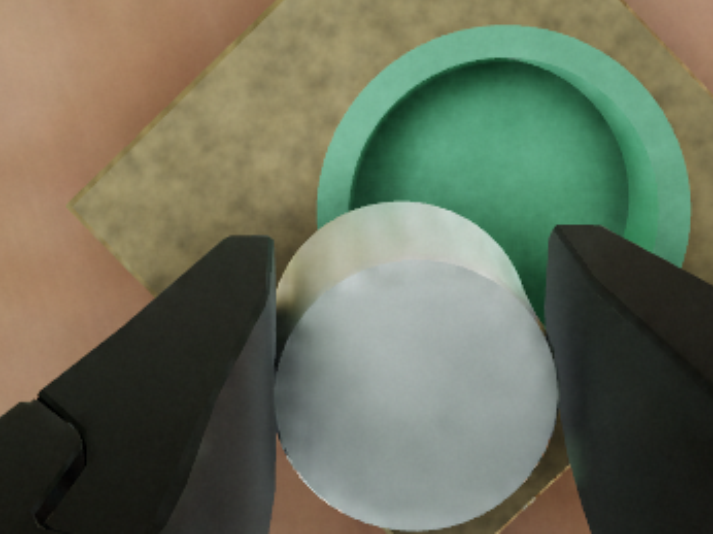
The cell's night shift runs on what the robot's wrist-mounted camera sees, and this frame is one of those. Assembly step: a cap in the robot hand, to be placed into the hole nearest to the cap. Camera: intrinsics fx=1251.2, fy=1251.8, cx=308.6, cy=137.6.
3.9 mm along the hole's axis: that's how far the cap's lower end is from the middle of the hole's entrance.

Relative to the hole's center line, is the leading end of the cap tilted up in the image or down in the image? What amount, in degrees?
up, 5°

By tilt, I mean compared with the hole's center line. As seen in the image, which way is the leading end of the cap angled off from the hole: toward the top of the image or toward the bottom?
top

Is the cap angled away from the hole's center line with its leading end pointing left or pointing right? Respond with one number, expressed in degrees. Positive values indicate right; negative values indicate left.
0

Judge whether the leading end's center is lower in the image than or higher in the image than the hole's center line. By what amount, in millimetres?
lower, 9.8 mm
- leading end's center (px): [399, 326]
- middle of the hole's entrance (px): [503, 212]
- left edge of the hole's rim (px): [348, 212]
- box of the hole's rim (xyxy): [348, 57, 658, 365]
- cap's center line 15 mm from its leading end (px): [412, 384]
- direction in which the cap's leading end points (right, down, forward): [0.00, -0.15, 0.99]
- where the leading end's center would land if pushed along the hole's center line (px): [396, 317]
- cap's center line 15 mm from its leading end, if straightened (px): [411, 367]
